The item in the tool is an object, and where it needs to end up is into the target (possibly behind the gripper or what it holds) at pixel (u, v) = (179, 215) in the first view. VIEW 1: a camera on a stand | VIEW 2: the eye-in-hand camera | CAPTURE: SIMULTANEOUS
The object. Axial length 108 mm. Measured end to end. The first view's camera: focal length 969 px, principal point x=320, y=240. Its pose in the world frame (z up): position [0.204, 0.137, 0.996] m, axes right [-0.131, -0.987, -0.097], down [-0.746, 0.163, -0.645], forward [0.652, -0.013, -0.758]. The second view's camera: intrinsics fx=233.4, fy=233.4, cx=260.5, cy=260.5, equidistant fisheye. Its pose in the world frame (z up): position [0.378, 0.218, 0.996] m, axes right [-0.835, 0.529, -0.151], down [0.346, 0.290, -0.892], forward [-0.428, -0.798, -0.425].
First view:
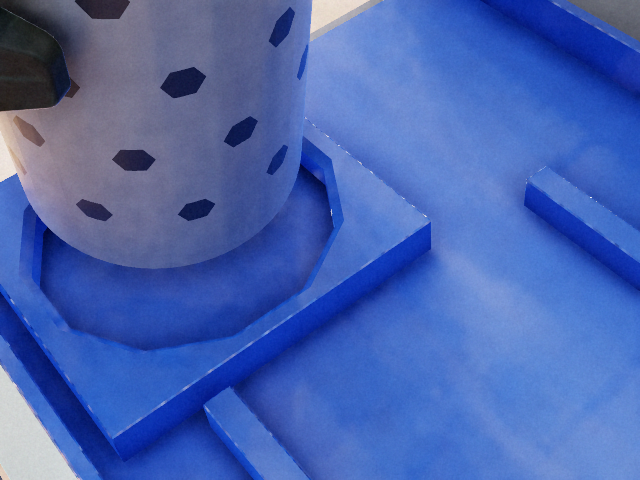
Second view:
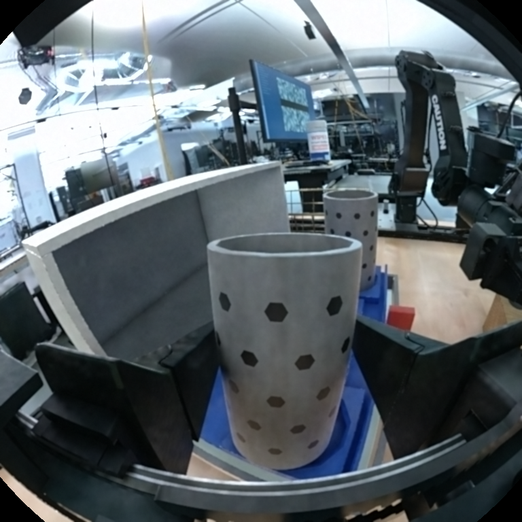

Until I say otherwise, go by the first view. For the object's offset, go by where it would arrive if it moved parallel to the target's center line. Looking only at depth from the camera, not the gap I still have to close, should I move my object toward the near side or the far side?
Toward the near side.
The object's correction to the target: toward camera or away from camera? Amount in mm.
Toward camera, 12.3 mm.
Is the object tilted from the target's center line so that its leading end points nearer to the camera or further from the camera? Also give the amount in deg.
Further, 14°
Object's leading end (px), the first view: x=161, y=144
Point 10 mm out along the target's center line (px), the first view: x=169, y=181
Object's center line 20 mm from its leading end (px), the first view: x=152, y=84
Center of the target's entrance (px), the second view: x=297, y=421
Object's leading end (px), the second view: x=281, y=428
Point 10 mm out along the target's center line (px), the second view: x=296, y=415
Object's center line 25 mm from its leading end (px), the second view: x=282, y=401
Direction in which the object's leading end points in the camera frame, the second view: [0.03, 0.98, 0.22]
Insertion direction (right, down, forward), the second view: [0.15, 0.89, 0.43]
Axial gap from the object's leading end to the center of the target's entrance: 9.1 mm
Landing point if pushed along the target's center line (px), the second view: x=282, y=433
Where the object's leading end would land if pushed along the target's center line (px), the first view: x=170, y=174
